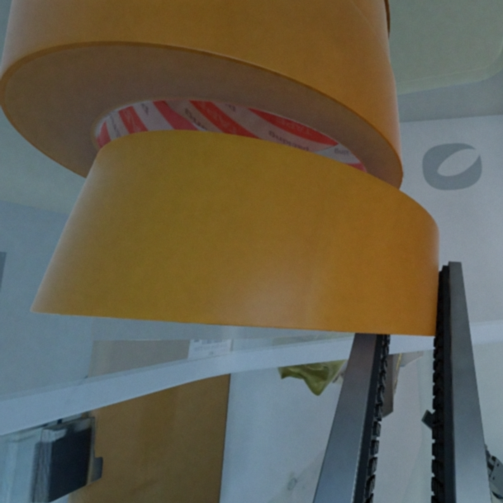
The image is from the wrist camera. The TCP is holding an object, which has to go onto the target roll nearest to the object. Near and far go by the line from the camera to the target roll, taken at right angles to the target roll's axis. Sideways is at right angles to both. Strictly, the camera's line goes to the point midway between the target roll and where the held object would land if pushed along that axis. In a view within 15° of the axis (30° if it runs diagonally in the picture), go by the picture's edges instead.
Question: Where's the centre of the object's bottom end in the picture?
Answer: [305, 229]

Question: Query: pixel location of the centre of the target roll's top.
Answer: [262, 181]

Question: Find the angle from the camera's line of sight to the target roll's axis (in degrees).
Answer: 64 degrees

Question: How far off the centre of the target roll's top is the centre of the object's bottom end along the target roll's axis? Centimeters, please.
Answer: 1.74 cm

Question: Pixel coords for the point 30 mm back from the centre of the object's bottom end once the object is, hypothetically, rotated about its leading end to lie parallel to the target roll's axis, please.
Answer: [306, 311]

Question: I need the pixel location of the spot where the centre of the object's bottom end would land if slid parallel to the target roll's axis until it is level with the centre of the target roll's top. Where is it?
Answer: [304, 186]

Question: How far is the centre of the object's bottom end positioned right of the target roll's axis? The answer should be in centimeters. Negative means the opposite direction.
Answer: 1.37

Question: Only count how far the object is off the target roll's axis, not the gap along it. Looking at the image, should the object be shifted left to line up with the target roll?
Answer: Yes

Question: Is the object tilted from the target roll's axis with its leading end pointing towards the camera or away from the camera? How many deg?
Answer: Away, 1 degree

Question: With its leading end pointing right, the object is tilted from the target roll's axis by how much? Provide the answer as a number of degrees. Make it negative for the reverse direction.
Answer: 10

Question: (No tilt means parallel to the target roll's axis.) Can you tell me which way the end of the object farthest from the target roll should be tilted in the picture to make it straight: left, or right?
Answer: Right

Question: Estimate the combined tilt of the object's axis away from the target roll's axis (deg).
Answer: 10 degrees

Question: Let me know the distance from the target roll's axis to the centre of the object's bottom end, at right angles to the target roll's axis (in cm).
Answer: 1.37 cm
